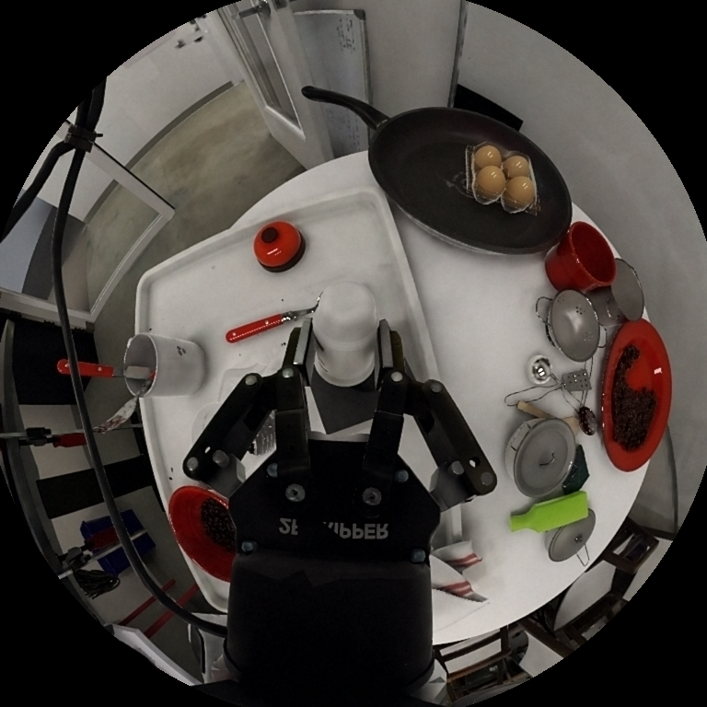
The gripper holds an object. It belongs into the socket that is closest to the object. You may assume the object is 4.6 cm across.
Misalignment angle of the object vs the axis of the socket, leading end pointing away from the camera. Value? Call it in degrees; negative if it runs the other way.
-1

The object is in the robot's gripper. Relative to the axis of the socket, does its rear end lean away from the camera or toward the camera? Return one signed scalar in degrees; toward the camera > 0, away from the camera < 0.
-1

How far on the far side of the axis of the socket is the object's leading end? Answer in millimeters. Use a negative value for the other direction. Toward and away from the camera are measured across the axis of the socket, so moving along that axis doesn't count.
-7
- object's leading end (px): (344, 357)
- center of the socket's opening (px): (366, 366)
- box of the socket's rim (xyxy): [338, 342, 392, 391]
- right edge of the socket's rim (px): (393, 369)
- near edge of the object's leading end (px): (340, 386)
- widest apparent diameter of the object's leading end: 61 px
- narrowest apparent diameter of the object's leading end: 55 px
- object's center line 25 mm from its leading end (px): (345, 340)
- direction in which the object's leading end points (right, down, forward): [-0.05, 0.45, 0.89]
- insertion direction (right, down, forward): [-0.04, 0.45, 0.89]
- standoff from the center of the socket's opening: 27 mm
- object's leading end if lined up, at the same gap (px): (369, 351)
